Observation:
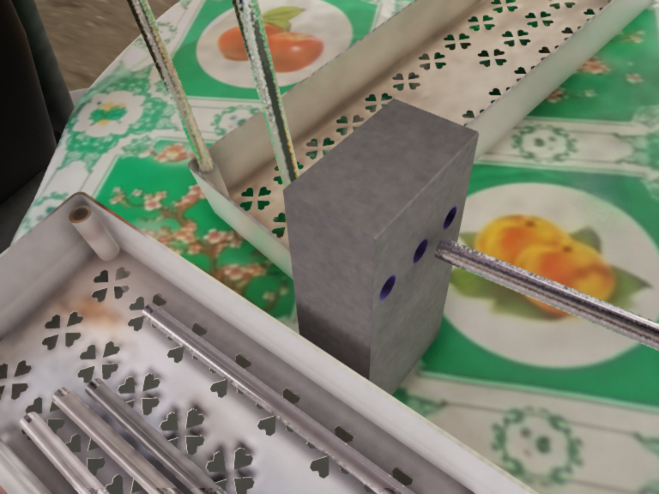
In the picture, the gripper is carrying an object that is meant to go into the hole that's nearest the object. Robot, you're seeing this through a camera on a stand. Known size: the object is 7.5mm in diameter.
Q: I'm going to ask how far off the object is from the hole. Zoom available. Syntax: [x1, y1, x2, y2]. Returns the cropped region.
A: [390, 170, 500, 280]
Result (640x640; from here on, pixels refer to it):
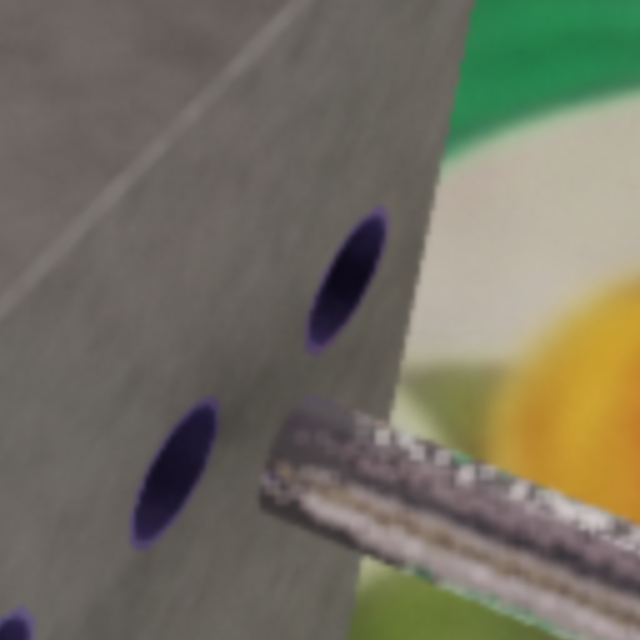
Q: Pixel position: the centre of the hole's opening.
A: (174, 473)
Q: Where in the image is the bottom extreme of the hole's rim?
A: (139, 540)
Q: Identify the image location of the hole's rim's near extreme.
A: (153, 463)
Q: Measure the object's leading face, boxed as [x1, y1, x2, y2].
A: [258, 395, 318, 512]
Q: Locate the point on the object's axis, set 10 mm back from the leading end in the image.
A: (445, 517)
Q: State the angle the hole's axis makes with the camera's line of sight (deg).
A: 73°
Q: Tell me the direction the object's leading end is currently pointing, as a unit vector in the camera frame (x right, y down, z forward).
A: [-0.82, -0.37, 0.44]
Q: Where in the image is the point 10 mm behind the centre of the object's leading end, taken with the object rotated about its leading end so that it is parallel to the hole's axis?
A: (439, 530)
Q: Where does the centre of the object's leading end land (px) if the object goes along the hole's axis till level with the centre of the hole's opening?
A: (218, 418)
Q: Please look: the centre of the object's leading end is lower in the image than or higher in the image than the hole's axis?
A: higher
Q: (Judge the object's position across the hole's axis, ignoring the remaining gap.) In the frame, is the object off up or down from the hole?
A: up
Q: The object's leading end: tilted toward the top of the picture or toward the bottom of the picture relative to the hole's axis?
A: down
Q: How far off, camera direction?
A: 2.5 mm too far from the camera.
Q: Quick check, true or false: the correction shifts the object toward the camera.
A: True
